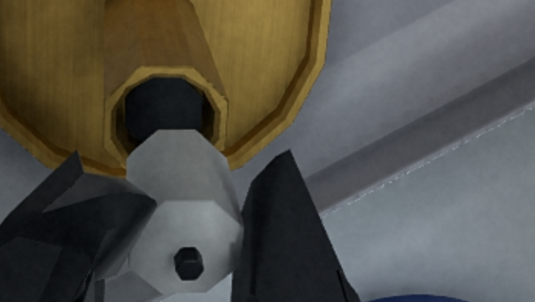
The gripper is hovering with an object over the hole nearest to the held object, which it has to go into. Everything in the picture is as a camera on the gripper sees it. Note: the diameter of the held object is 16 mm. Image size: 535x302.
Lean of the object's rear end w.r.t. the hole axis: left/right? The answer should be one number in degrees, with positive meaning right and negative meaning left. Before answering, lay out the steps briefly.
Leading end at [174, 166]
20 mm back along its center line: [185, 240]
If it were straight, that would be at [185, 229]
The difference has a component of 1.9 px left
At about 7.05 px/mm, that's 1.9 / 7.05 = 0.3 mm
Its rear end leans asin(0.3 / 20) = 1° that way, so its leading end points right
Final answer: -1

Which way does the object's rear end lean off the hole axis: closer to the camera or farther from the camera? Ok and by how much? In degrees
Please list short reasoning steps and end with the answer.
Leading end at [174, 166]
20 mm back along its center line: [185, 240]
If it were straight, that would be at [185, 229]
The difference has a component of 10.5 px farther from the camera
At about 6.09 px/mm, that's 10.5 / 6.09 = 1.7 mm
Its rear end leans asin(1.7 / 20) = 5° that way, so its leading end points closer to the camera
Final answer: farther, 5°
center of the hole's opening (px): [165, 125]
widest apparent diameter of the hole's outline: 105 px
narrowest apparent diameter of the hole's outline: 95 px
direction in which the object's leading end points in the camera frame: [-0.11, -0.45, 0.89]
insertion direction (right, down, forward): [-0.11, -0.37, 0.92]
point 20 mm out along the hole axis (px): [173, 174]
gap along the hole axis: 17.5 mm
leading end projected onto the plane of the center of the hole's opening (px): [167, 124]
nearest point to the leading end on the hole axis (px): [172, 167]
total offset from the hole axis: 0.4 mm
